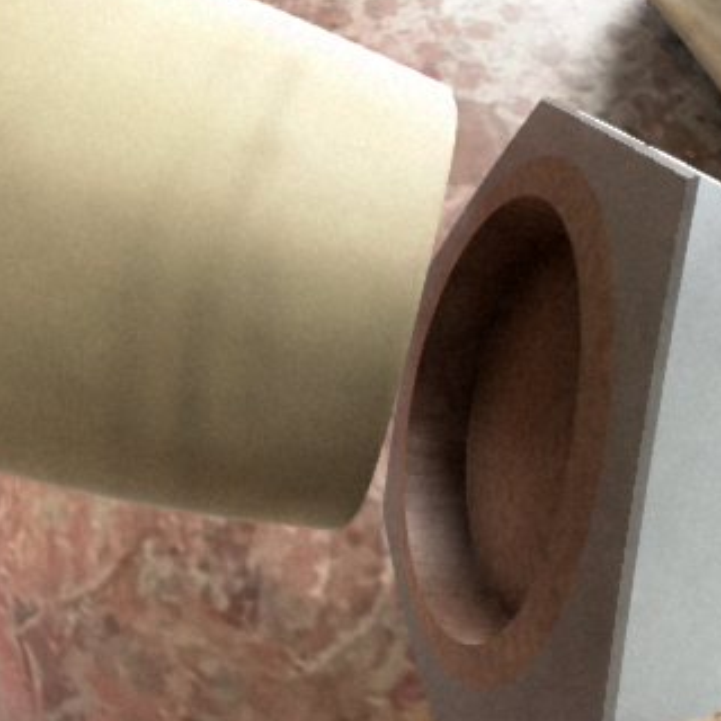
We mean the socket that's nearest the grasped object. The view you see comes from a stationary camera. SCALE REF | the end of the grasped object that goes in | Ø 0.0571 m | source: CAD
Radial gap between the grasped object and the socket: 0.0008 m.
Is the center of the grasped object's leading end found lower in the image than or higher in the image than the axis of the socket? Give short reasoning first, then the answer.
Leading end at [372, 303], socket at [464, 412]
Gap along the axis ≈ 14.5 mm
Pushed straight in, it lands at [473, 329]
Its miss has a component of 82.6 px toward the top of the picture
Scale that way ≈ 7.59 px/mm
Offset = 82.6 / 7.59 = 10.9 mm
=> Higher
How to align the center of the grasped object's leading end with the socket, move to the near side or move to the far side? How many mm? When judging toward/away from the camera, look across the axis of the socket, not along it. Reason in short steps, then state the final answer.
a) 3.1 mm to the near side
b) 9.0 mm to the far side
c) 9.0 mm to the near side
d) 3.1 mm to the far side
Leading end at [372, 303], socket at [464, 412]
Gap along the axis ≈ 14.5 mm
Pushed straight in, it lands at [473, 329]
Its miss has a component of 7.5 px to the far side
Scale that way ≈ 2.45 px/mm
Offset = 7.5 / 2.45 = 3.1 mm
=> a
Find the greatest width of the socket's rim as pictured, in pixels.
453
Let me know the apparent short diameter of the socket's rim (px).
164
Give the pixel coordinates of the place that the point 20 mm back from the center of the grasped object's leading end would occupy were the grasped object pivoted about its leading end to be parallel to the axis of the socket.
[226, 261]
